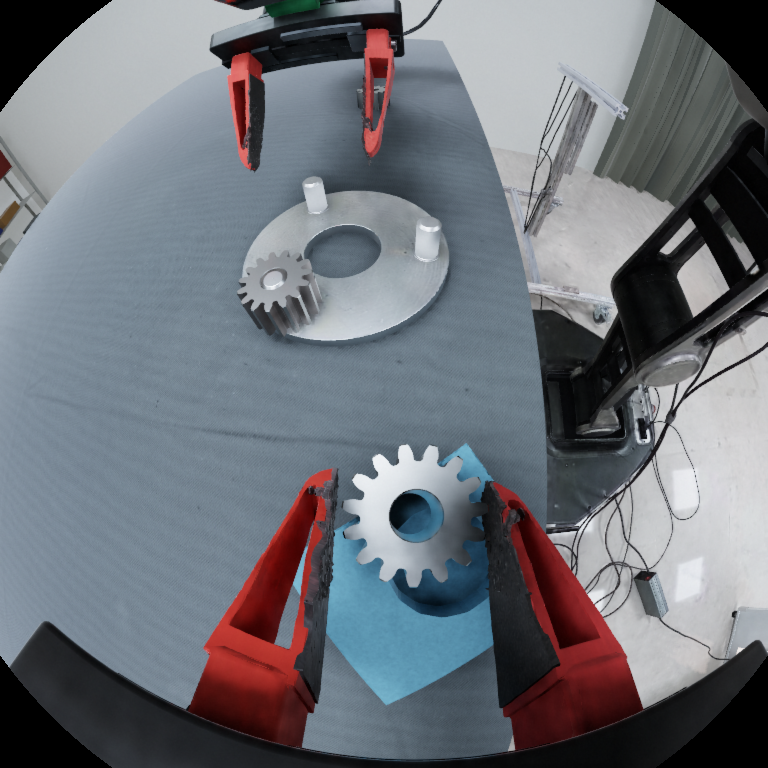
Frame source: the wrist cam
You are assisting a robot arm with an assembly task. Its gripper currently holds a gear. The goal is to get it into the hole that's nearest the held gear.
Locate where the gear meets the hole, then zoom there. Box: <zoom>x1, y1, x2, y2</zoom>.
<zoom>280, 350, 600, 670</zoom>
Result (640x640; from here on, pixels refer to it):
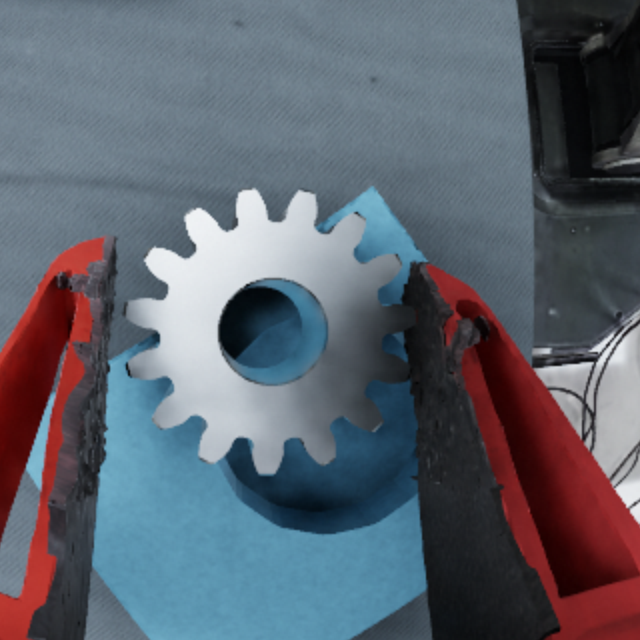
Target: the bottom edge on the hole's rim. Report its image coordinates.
(332, 534)
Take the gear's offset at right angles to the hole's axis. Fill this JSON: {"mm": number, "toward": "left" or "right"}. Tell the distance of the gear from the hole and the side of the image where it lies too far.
{"mm": 13, "toward": "left"}
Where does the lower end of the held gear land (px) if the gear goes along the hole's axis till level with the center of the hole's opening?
(259, 327)
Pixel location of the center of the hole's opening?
(333, 424)
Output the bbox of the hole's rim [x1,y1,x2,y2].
[212, 309, 447, 533]
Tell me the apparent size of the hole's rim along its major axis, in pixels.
239 px
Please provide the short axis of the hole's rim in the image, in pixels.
221 px
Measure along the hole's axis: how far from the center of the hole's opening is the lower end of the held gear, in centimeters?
Unclear from nearly end-on: roughly 0 to 0.8 cm. A look from the side would help.
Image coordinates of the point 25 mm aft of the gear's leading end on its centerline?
(272, 331)
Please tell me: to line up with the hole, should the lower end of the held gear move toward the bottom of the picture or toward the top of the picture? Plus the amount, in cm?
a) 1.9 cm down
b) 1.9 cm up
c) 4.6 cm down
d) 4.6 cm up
a
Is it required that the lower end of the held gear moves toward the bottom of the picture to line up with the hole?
Yes
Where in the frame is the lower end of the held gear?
(260, 327)
